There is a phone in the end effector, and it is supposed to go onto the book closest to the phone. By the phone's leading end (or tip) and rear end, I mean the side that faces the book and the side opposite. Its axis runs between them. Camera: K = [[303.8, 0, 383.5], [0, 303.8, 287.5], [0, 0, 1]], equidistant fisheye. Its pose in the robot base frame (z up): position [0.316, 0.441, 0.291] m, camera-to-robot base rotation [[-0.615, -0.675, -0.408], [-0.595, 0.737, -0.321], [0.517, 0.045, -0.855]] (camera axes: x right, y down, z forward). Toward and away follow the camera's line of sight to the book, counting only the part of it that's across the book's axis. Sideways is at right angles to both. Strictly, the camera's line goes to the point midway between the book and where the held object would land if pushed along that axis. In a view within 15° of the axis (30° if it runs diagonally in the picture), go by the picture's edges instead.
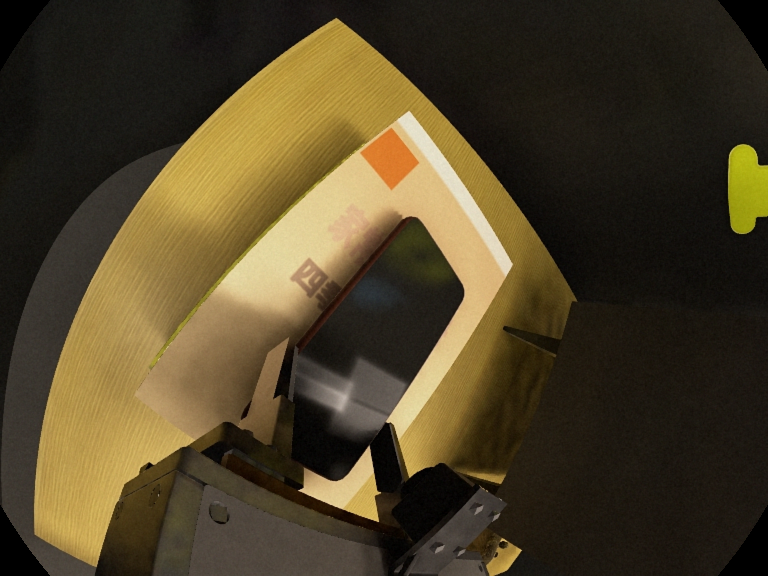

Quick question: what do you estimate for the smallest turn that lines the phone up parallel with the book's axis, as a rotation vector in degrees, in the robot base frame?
[-6, 3, 0]
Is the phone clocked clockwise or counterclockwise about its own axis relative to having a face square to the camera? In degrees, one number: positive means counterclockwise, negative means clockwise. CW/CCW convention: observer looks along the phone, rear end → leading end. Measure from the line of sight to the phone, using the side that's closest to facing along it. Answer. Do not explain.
-25
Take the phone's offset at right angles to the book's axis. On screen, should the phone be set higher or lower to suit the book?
higher
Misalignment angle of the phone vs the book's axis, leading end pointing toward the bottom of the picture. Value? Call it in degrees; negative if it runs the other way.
4
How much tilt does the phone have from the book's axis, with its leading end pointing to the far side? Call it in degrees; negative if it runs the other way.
-5
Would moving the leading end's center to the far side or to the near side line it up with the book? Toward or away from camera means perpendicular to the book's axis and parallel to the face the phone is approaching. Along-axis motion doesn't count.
far side
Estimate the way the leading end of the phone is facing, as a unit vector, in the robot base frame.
[0.05, 0.10, -0.99]
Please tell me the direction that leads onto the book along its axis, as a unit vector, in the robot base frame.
[0.00, 0.00, -1.00]
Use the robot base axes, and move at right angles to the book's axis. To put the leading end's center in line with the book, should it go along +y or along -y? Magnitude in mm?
-y, 20 mm
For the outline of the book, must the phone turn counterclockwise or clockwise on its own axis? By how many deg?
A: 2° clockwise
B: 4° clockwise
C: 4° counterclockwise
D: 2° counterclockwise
D
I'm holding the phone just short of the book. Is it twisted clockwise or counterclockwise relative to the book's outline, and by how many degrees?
Clockwise, 2 degrees.
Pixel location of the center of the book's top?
x=372, y=315
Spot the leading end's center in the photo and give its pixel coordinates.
x=369, y=346
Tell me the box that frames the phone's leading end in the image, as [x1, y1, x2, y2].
[233, 213, 459, 479]
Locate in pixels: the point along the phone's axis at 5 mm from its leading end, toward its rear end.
x=374, y=347
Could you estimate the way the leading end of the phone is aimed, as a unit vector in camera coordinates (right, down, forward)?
[-0.60, 0.00, 0.80]
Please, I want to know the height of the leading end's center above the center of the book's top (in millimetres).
22 mm
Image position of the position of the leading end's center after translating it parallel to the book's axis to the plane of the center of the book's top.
x=353, y=339
